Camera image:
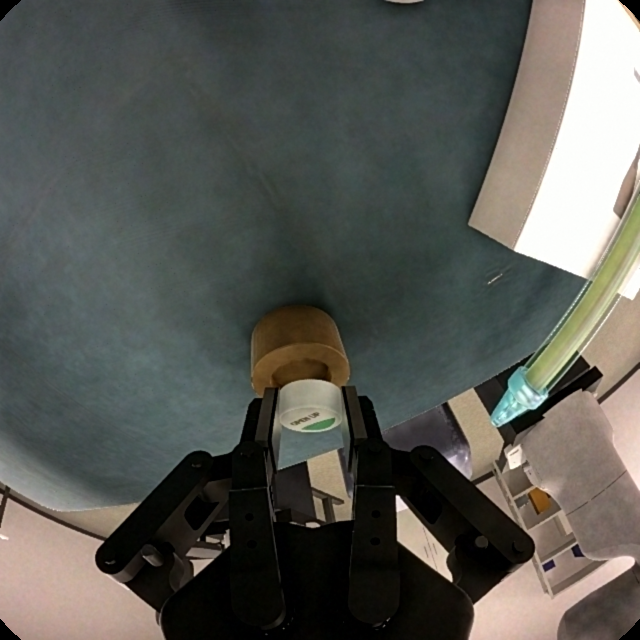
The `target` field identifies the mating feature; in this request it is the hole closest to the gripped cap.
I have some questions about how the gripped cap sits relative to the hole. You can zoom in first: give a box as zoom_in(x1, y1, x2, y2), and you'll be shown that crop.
zoom_in(220, 310, 360, 450)
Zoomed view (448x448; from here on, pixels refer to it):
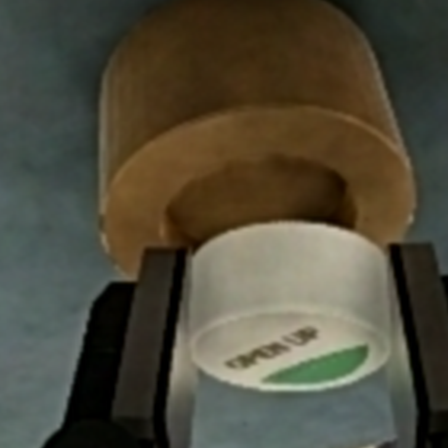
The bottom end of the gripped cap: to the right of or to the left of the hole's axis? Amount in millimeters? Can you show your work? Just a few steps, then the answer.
Leading end at (289, 273), hole at (260, 224)
Gap along the axis ≈ 10.4 mm
Pushed straight in, it lands at (280, 223)
Its miss has a component of 19.7 px to the right
Scale that way ≈ 6.17 px/mm
Offset = 19.7 / 6.17 = 3.2 mm
Final answer: Right, 3.2 mm
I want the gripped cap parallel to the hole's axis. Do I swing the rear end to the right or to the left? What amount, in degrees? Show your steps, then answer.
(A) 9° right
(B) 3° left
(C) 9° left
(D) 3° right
Leading end at (289, 273)
10 mm back along its center line: (289, 331)
If it were straight, that would be at (299, 325)
The difference has a component of 10.2 px to the left
At about 6.72 px/mm, that's 10.2 / 6.72 = 1.5 mm
Its rear end leans asin(1.5 / 10) = 9° that way, so its leading end points to the right
Final answer: A
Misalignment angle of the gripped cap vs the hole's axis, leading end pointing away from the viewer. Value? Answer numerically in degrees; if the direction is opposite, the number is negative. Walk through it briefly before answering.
Leading end at (289, 273)
10 mm back along its center line: (289, 331)
If it were straight, that would be at (299, 325)
The difference has a component of 5.3 px away from the viewer
At about 3.72 px/mm, that's 5.3 / 3.72 = 1.4 mm
Its rear end leans asin(1.4 / 10) = 8° that way, so its leading end points toward the viewer
Final answer: -8
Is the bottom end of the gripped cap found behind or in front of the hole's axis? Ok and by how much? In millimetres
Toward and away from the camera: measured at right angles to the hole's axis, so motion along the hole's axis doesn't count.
Behind, 0.5 mm
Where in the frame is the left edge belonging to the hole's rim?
(163, 240)
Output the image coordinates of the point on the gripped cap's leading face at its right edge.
(389, 269)
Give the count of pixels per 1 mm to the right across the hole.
6.2
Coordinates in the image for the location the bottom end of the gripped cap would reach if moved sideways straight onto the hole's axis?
(268, 275)
